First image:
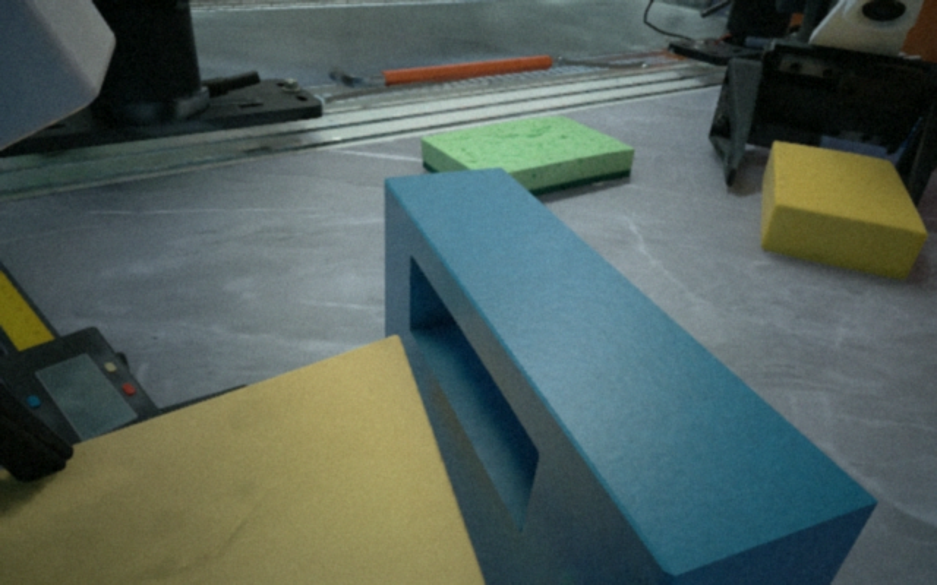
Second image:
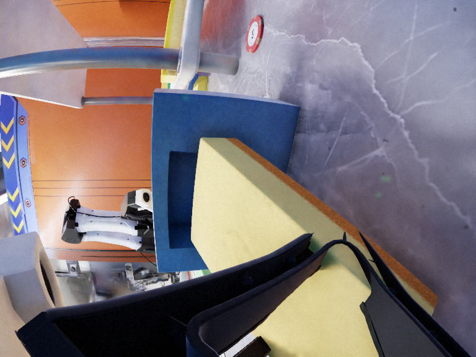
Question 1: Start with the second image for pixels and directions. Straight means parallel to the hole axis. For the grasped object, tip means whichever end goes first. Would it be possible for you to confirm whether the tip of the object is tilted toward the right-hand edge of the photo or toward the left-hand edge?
It is tilted toward the left-hand edge.

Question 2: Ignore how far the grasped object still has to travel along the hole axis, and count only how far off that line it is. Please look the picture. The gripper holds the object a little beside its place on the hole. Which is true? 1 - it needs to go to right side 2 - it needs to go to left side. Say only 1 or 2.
2

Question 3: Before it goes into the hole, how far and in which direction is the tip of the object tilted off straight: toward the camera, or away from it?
9° toward the camera

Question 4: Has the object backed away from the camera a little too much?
No
